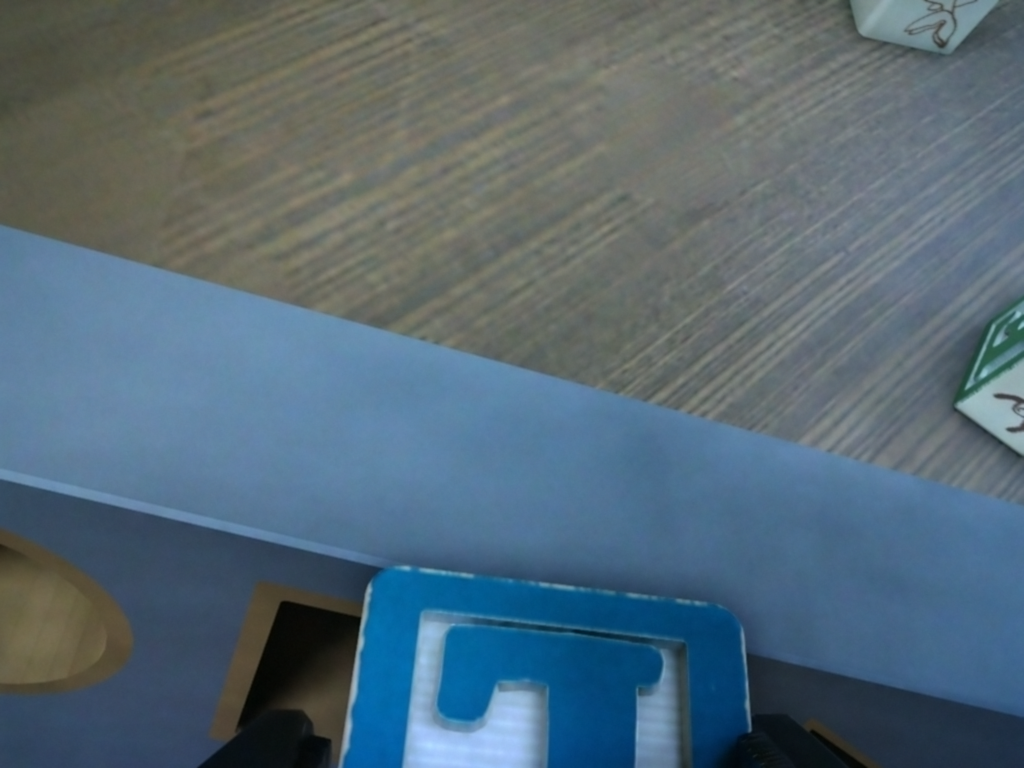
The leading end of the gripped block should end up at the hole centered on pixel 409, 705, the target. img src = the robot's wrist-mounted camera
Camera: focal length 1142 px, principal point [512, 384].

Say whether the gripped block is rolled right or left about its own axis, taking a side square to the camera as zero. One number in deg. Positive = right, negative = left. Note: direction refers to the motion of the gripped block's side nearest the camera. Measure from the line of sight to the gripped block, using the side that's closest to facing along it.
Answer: 7
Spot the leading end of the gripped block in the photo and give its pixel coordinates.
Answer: [531, 662]
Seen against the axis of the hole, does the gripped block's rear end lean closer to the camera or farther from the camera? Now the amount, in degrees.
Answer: 2 deg farther
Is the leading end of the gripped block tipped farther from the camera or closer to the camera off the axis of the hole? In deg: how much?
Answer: 2 deg closer
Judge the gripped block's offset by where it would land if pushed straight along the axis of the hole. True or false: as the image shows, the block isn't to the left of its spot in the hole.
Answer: True
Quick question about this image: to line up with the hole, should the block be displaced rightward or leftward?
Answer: It should be displaced leftward.
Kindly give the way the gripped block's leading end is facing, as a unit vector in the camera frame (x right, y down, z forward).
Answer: [0.06, -0.77, 0.63]
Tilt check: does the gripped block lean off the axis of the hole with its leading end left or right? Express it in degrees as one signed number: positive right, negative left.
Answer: -1
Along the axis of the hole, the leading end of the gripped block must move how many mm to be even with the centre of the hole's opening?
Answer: 2 mm
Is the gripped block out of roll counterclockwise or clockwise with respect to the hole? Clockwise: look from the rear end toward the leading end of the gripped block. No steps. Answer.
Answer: Counterclockwise
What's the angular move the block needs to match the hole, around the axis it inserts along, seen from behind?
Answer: 10 degrees clockwise
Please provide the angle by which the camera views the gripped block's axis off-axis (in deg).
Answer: 64
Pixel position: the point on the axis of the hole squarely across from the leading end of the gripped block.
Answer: [406, 726]
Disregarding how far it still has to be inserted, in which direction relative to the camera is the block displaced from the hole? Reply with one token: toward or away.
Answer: toward
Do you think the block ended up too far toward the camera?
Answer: Yes
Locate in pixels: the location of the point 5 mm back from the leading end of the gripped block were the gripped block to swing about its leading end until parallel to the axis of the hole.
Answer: [528, 714]
